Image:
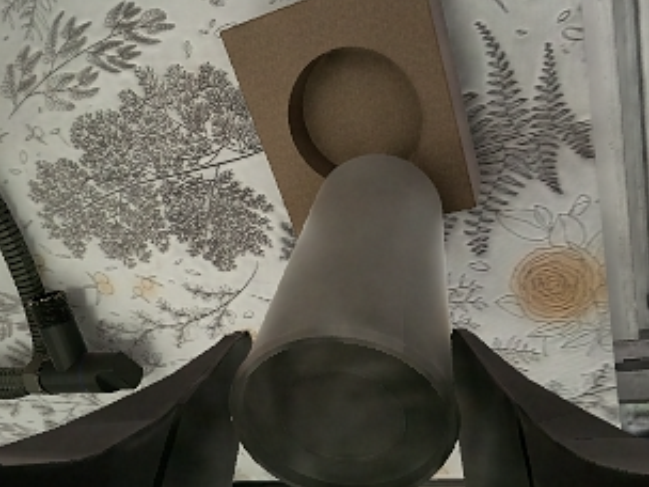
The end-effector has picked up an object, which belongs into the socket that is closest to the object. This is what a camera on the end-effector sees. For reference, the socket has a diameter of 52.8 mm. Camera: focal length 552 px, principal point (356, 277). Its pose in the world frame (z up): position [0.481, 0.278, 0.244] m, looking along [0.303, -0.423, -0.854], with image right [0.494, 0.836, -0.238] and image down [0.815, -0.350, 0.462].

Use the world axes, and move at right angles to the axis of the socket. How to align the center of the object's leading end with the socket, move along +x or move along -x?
-x

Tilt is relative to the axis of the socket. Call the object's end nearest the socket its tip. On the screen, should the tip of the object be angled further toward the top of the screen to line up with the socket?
No

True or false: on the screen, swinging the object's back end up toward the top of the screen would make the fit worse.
False

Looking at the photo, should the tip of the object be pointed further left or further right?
It should be pointed further right.

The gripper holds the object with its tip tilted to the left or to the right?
The tip is tilted to the left.

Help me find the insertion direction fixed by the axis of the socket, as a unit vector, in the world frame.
[0.00, 0.00, -1.00]

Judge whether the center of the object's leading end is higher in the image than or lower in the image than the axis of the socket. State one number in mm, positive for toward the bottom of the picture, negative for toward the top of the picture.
34.0

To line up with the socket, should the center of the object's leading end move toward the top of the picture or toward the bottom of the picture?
Up

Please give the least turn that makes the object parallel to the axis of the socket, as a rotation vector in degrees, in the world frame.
[5, -6, 0]

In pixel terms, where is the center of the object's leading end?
(378, 214)

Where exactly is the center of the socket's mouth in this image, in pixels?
(353, 121)

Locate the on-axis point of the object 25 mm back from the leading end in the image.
(373, 243)

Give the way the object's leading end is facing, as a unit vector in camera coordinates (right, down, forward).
[0.10, -0.51, 0.85]

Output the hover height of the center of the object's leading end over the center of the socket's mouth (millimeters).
7.3

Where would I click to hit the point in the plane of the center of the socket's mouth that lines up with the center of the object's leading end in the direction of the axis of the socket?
(381, 207)

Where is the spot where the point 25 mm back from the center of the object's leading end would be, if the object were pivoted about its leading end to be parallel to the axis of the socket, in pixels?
(363, 239)
